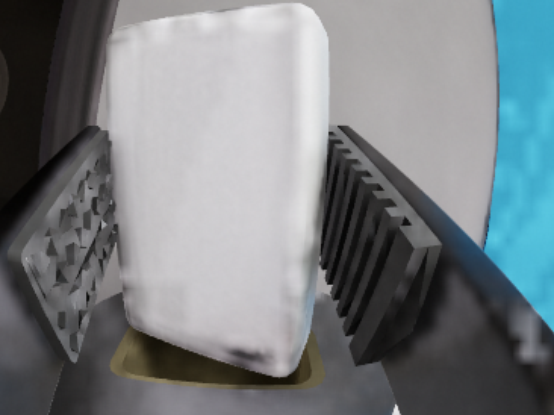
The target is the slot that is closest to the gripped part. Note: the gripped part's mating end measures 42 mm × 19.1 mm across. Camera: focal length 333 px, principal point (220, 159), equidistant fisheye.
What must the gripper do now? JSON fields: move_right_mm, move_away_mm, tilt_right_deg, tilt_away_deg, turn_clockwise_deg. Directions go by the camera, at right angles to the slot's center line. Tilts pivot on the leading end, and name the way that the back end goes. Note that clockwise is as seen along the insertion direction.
{"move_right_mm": 0.1, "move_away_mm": 0.6, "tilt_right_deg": -1, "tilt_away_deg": 0, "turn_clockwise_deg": -20}

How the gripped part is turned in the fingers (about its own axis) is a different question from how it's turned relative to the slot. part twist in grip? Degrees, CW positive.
+27°

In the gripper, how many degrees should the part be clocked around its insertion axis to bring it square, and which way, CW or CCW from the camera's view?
27° CCW

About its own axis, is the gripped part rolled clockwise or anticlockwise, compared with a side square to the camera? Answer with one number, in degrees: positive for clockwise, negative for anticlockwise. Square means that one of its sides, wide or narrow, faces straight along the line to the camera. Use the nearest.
26

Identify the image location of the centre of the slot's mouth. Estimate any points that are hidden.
(217, 353)

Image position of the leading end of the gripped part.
(216, 338)

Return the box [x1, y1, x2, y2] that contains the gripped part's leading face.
[127, 300, 307, 384]

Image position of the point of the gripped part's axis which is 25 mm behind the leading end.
(215, 244)

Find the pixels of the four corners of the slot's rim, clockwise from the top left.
(142, 321), (303, 327), (313, 383), (116, 371)

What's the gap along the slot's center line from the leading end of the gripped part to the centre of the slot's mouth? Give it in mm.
5.3 mm

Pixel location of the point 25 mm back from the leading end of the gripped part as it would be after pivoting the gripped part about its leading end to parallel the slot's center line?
(213, 243)

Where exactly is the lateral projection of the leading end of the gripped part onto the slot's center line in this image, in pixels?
(216, 337)

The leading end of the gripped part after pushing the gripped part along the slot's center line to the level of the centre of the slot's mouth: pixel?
(216, 354)
